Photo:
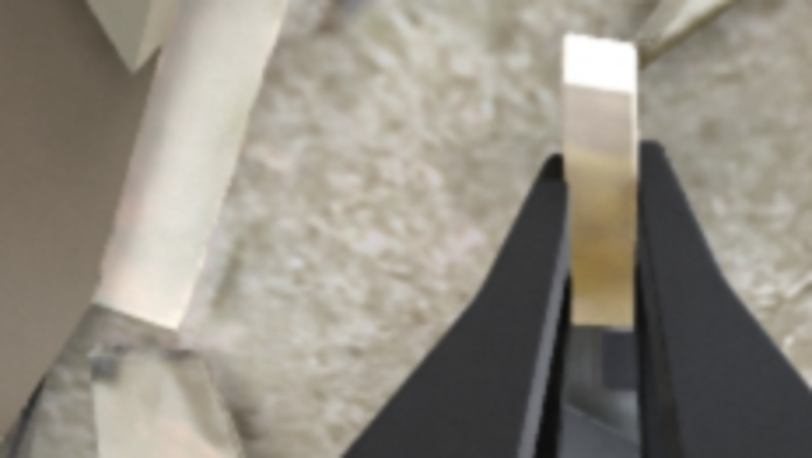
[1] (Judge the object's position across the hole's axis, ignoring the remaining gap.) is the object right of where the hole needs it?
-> no
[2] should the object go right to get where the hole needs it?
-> yes
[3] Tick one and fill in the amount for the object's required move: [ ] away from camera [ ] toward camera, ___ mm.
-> Toward camera, 3.8 mm
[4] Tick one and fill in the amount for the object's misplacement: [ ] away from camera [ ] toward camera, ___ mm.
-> Away from camera, 3.8 mm
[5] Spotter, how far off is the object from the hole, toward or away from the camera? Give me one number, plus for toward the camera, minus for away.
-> -3.8 mm
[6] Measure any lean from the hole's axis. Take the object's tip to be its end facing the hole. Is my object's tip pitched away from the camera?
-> Yes.
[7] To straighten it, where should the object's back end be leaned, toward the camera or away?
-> It should be leaned away from the camera.
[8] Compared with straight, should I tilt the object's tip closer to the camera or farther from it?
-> Closer to the camera.
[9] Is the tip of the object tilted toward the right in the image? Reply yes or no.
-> yes
